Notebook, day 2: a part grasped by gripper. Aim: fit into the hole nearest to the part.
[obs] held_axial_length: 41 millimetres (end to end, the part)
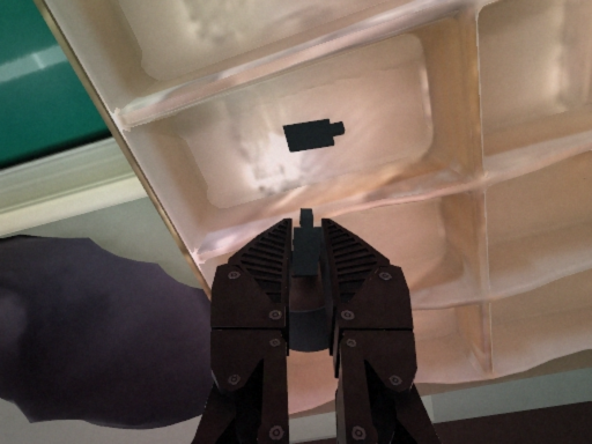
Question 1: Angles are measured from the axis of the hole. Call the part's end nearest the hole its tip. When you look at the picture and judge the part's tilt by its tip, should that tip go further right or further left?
The tip should go further right.

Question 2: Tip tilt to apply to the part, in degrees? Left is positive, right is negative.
-10°
